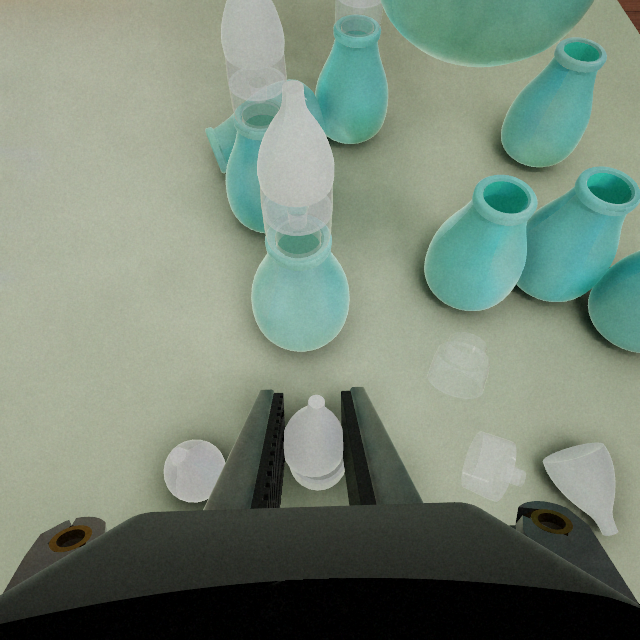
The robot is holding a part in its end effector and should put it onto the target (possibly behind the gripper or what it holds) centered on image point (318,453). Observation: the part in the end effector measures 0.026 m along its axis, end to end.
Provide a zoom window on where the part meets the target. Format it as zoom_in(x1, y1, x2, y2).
zoom_in(230, 360, 390, 520)
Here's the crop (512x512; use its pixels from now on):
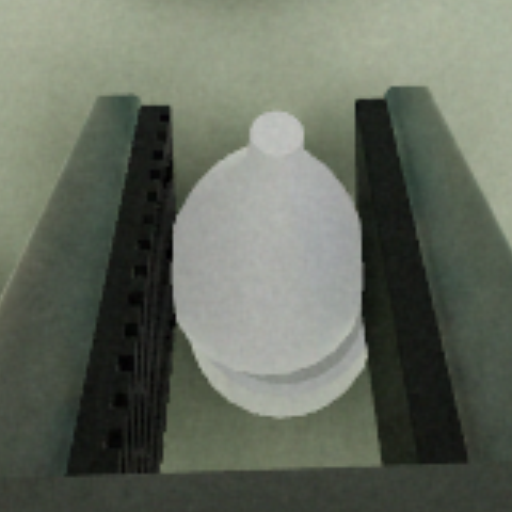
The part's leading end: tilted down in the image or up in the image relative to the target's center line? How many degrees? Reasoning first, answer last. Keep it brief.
Leading end at x=266, y=282
20 mm back along its center line: x=275, y=171
If it were straight, that would be at x=267, y=227
The difference has a component of 58.7 px up in the image
At about 11.11 px/mm, that's 58.7 / 11.11 = 5.3 mm
Its top leans asin(5.3 / 20) = 15° that way, so its leading end points down in the image
Answer: down, 15°
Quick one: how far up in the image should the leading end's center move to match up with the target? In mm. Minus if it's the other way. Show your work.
Leading end at x=266, y=282, target at x=282, y=297
Gap along the axis ≈ 4.7 mm
Pushed straight on, it lands at x=265, y=293
Its miss has a component of 4.6 px up in the image
Scale that way ≈ 9.94 px/mm
Offset = 4.6 / 9.94 = 0.5 mm
Answer: -0.5
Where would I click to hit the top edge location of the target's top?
x=283, y=204
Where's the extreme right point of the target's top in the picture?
x=377, y=298
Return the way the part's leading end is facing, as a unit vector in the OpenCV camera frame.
[-0.05, 0.70, 0.71]
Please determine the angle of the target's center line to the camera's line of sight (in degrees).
13°
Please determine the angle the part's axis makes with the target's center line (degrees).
15°
